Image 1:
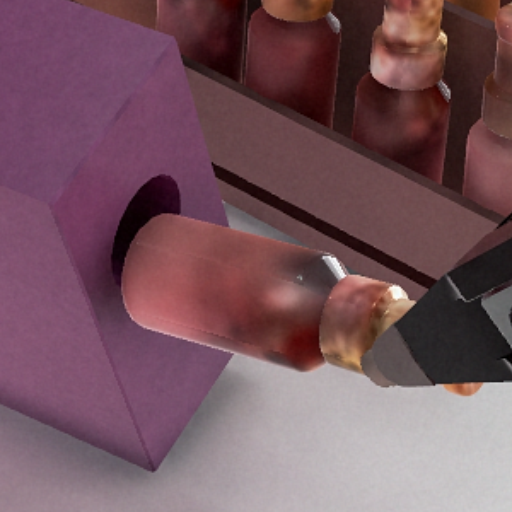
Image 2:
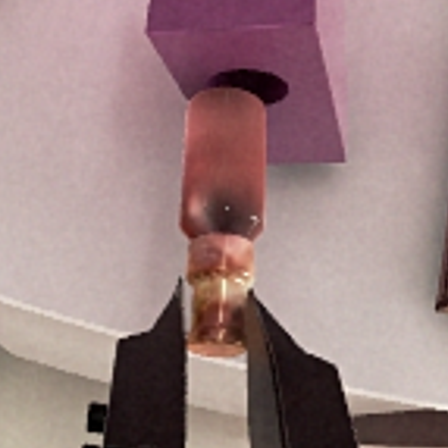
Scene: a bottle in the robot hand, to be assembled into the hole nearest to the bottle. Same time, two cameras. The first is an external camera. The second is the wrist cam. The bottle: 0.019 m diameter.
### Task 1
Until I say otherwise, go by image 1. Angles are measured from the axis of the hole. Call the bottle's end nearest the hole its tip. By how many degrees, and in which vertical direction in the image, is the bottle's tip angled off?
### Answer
6° down
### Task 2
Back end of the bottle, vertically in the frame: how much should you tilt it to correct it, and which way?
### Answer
6°, down
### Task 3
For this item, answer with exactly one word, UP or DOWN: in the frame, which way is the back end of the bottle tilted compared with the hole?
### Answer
UP
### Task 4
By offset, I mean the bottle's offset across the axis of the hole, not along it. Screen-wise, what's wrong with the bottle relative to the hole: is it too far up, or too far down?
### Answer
It's too far down on the screen.
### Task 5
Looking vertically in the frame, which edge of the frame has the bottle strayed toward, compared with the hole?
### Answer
The bottom edge
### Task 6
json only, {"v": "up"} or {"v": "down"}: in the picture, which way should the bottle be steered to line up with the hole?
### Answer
{"v": "up"}
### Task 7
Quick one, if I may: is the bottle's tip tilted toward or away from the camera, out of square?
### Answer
Away
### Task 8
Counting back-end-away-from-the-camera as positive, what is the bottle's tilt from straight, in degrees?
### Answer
-5 degrees
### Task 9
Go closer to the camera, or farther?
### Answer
Farther.
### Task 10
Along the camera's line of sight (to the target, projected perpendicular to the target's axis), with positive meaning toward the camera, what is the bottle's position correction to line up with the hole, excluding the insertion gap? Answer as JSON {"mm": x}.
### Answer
{"mm": -1}
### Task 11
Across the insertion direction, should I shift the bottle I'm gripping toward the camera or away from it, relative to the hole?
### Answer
I should shift it away from the camera.
